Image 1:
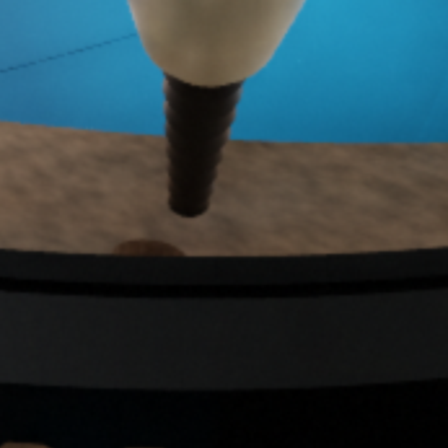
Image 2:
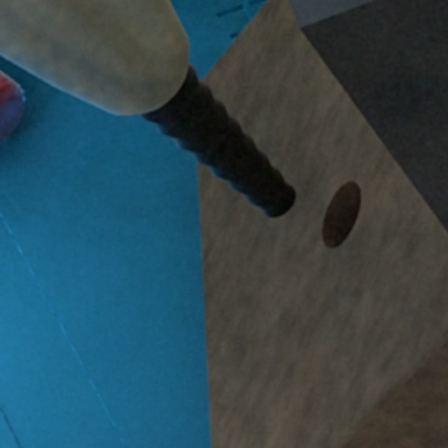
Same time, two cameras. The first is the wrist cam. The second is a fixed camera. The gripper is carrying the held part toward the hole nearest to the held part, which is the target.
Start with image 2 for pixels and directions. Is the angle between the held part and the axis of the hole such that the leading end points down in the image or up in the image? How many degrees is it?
Down, 16°

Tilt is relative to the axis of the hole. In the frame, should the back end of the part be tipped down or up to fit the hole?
down

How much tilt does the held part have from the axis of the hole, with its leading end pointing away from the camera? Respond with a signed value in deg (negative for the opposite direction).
22

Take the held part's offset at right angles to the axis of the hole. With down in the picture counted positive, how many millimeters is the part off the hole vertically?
1.5 mm

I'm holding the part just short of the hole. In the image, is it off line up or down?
down

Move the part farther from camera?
No
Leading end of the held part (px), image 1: (188, 200)
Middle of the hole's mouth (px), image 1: (149, 259)
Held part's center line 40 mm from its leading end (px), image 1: (208, 37)
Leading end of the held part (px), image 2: (279, 200)
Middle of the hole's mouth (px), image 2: (341, 214)
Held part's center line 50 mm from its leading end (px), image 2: (108, 34)
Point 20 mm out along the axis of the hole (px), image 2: (234, 173)
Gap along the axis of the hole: 7.1 mm
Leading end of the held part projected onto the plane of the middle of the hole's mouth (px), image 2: (316, 215)
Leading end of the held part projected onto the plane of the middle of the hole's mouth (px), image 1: (183, 237)

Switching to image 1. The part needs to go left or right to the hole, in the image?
Left

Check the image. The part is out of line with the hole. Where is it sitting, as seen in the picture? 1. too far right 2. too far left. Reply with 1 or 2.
1
